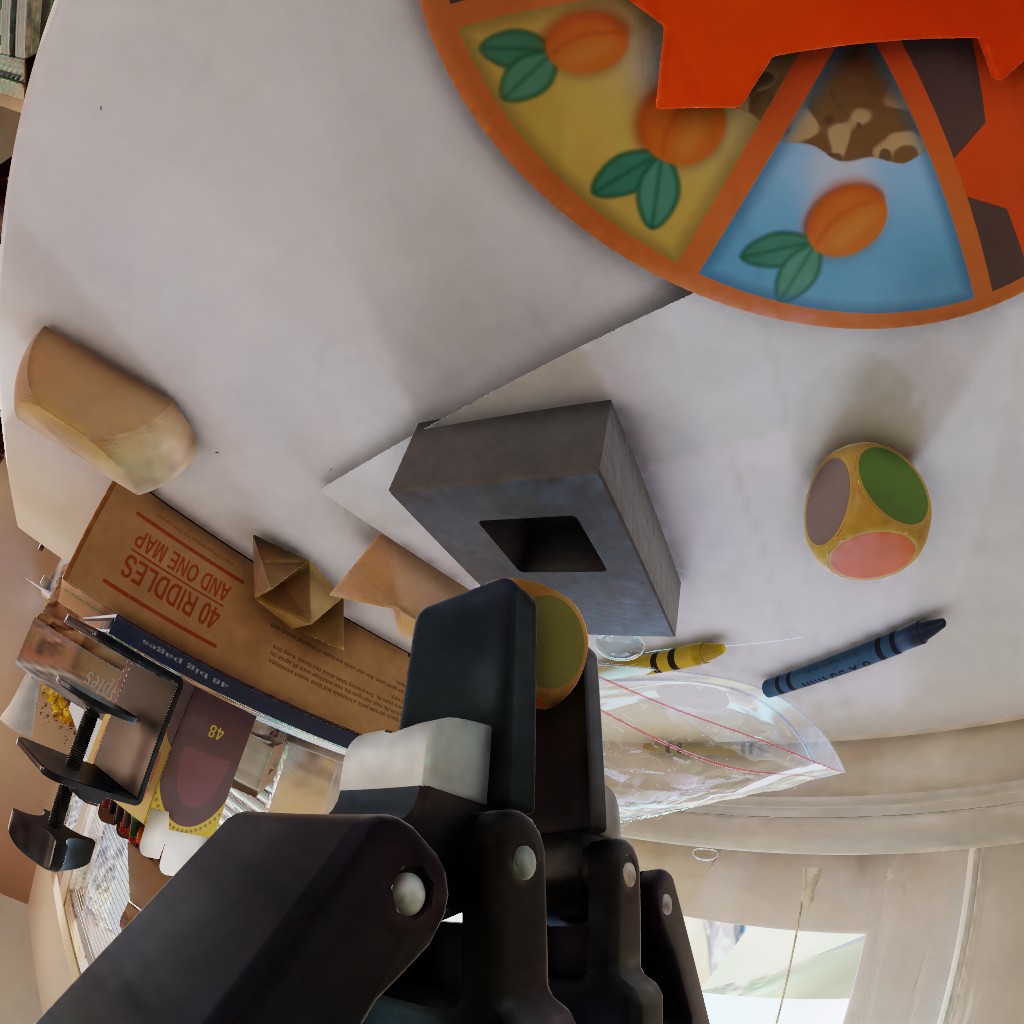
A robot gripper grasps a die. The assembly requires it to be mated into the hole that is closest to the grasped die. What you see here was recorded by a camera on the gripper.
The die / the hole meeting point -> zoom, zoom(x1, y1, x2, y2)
zoom(410, 450, 650, 690)
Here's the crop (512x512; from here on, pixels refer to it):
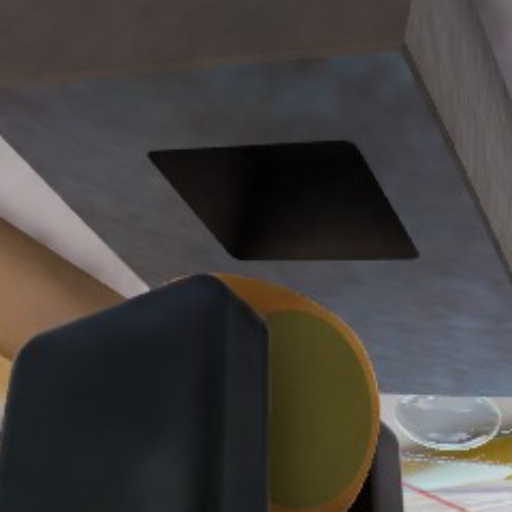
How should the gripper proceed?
Swing the die's rear end 4° to the right, pivoting on its leading end. Turn it 26° clockwise, as seen from its rear end. Then guide it straight in.
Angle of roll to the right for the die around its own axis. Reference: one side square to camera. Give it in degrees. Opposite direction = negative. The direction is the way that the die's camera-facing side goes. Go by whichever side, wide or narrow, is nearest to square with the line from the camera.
33
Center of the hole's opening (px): [287, 207]
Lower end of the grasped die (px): [259, 322]
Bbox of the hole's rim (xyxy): [142, 139, 422, 260]
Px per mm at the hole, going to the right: 10.4
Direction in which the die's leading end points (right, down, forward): [0.29, -0.81, 0.52]
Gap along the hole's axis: 12.3 mm
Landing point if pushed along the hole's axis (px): [286, 207]
